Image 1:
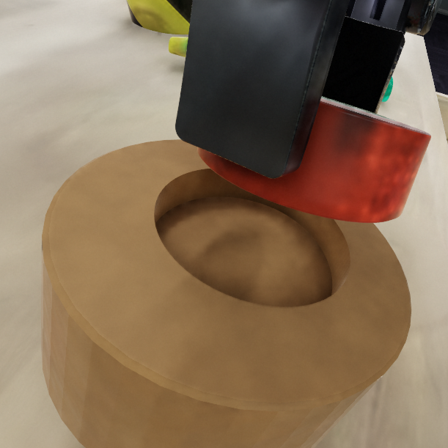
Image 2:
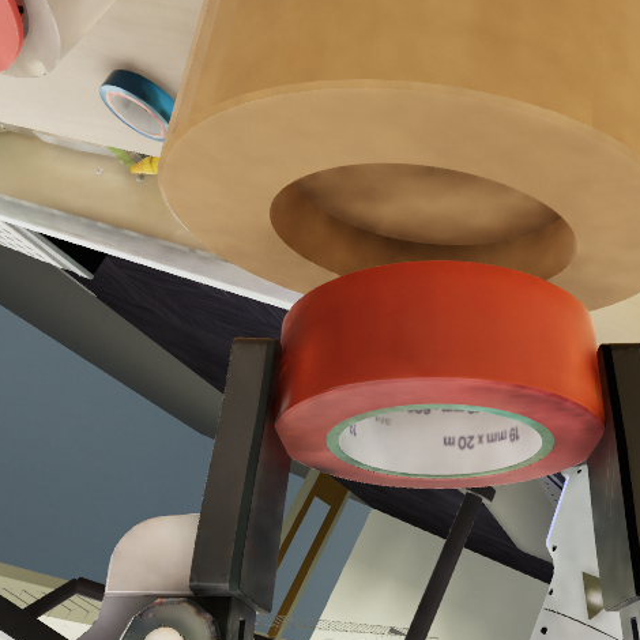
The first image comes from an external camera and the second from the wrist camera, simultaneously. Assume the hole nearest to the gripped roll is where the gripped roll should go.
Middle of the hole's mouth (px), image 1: (263, 221)
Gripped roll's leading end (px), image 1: (303, 172)
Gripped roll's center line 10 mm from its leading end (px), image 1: (315, 135)
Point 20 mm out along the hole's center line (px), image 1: (290, 159)
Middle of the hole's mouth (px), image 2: (423, 241)
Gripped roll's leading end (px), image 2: (438, 339)
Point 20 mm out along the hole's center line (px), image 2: (409, 350)
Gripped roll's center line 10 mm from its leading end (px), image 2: (438, 393)
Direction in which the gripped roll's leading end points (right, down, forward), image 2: [-0.01, -0.86, 0.51]
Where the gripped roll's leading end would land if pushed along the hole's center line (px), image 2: (448, 251)
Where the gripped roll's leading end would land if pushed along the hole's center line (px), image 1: (280, 221)
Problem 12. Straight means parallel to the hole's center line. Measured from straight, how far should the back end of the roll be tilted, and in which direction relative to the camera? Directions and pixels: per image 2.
10°, away from the camera
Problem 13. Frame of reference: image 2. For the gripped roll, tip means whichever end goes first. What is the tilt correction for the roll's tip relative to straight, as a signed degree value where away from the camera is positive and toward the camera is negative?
-10°
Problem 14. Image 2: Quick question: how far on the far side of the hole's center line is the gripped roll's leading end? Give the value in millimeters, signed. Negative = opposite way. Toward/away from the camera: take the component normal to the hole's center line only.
2.8
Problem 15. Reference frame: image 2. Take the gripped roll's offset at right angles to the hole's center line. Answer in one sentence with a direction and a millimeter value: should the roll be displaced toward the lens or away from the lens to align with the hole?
It should be displaced 2.8 mm toward the lens.
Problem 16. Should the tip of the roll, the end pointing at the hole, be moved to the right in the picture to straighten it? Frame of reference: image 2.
Yes
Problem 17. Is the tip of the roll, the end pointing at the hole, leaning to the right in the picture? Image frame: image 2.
No
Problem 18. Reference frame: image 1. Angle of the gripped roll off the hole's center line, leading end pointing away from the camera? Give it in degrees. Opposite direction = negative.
-9
